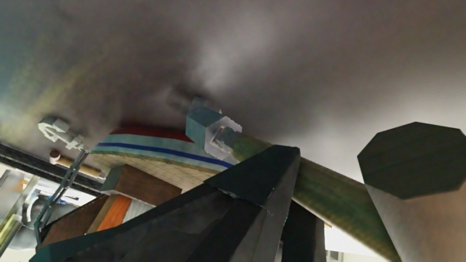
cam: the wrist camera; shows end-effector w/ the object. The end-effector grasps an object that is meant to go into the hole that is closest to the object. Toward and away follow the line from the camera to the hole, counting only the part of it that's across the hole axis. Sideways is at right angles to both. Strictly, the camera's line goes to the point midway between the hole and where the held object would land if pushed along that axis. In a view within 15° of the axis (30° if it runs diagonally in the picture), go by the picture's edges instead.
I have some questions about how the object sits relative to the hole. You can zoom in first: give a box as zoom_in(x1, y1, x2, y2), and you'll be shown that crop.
zoom_in(170, 70, 270, 170)
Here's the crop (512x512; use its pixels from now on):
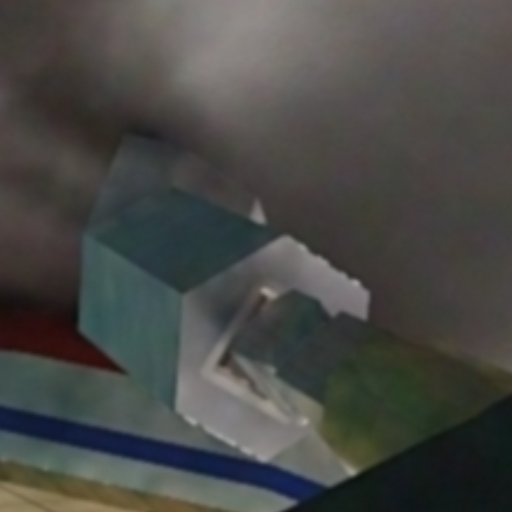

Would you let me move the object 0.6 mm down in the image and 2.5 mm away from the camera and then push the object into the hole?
Not yet. Turn the object 18 degrees counterclockwise, as seen from its rear end. Then make that move, and push it straight in.
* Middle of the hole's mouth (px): [274, 350]
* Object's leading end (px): [271, 341]
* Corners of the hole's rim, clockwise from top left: [263, 286], [335, 331], [285, 412], [211, 369]
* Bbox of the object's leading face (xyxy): [222, 289, 318, 393]
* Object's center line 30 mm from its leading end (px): [409, 417]
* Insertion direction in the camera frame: [-0.44, -0.23, 0.87]
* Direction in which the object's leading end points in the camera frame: [-0.46, -0.21, 0.86]
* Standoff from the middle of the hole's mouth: 2.9 mm
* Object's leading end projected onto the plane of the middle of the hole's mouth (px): [261, 335]
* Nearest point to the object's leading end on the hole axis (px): [285, 356]
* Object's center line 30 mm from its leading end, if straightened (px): [401, 421]
